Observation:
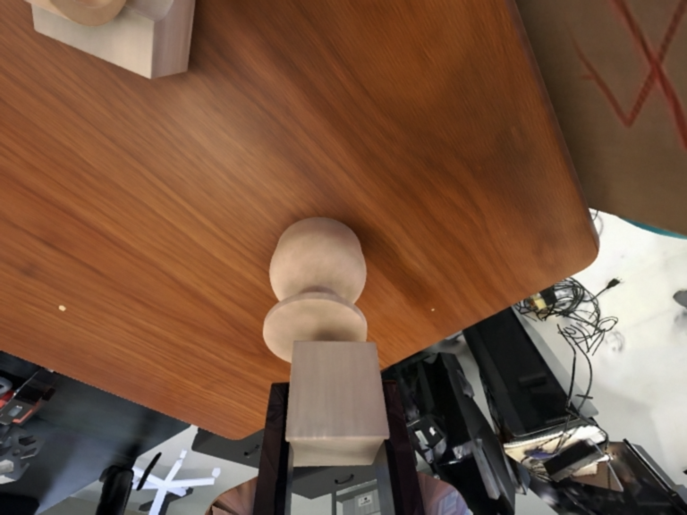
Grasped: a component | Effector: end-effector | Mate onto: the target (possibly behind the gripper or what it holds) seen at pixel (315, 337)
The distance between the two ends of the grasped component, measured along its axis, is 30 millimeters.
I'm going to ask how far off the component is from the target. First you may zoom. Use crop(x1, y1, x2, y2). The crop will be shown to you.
crop(180, 265, 430, 515)
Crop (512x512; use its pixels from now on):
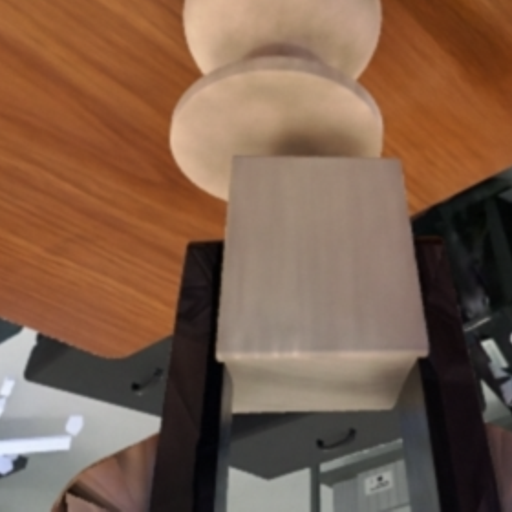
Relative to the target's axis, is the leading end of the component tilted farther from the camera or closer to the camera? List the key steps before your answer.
Leading end at (310, 197)
20 mm back along its center line: (311, 316)
If it were straight, that would be at (310, 309)
The difference has a component of 7.7 px farther from the camera
At about 3.17 px/mm, that's 7.7 / 3.17 = 2.4 mm
Its tail end leans asin(2.4 / 20) = 7° that way, so its leading end points closer to the camera
=> Closer
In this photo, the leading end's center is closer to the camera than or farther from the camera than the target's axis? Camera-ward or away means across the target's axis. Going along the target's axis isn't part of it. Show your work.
Leading end at (310, 197), target at (277, 147)
Gap along the axis ≈ 9.4 mm
Pushed straight on, it lands at (309, 155)
Its miss has a component of 7.1 px farther from the camera
Scale that way ≈ 3.36 px/mm
Offset = 7.1 / 3.36 = 2.1 mm
=> Farther
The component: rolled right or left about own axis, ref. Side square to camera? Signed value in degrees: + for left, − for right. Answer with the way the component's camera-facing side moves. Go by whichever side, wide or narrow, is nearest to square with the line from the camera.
-5
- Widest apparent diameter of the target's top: 214 px
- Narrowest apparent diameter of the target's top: 139 px
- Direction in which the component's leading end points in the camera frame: [-0.04, -0.68, 0.73]
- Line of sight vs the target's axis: 51 deg
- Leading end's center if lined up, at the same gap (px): (275, 190)
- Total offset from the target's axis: 6.6 mm
